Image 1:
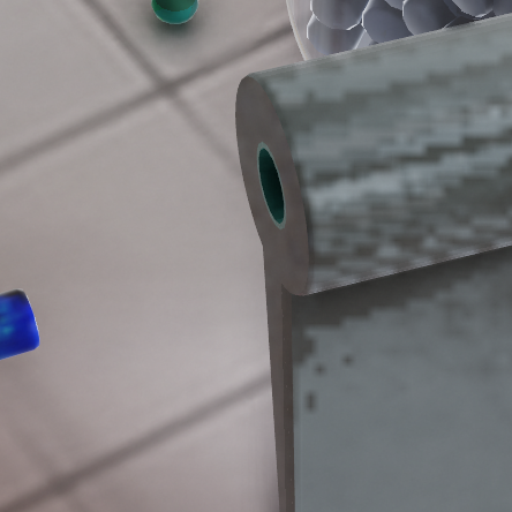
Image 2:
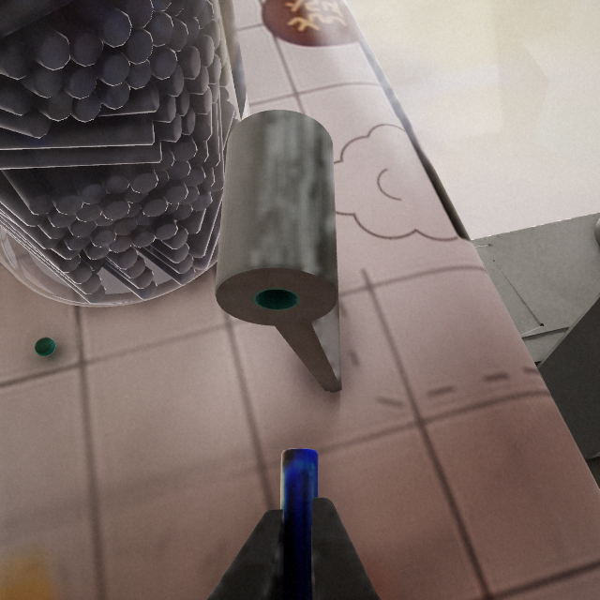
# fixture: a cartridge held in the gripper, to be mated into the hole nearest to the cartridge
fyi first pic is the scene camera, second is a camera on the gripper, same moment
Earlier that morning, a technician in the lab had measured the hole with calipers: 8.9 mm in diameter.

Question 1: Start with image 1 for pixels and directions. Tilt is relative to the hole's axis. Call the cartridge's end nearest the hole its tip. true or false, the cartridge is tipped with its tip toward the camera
true
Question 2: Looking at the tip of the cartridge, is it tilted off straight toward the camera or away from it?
Toward
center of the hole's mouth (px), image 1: x=271, y=185
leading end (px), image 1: x=32, y=317
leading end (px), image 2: x=299, y=450
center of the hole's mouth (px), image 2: x=276, y=299
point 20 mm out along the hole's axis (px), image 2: x=274, y=388
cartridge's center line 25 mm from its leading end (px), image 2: x=299, y=589
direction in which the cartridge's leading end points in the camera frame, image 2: [0.01, -0.92, 0.38]
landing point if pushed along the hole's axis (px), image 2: x=300, y=315
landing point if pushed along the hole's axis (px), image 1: x=281, y=256
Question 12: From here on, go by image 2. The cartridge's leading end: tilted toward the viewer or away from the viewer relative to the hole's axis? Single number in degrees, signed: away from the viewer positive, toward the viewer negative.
-6
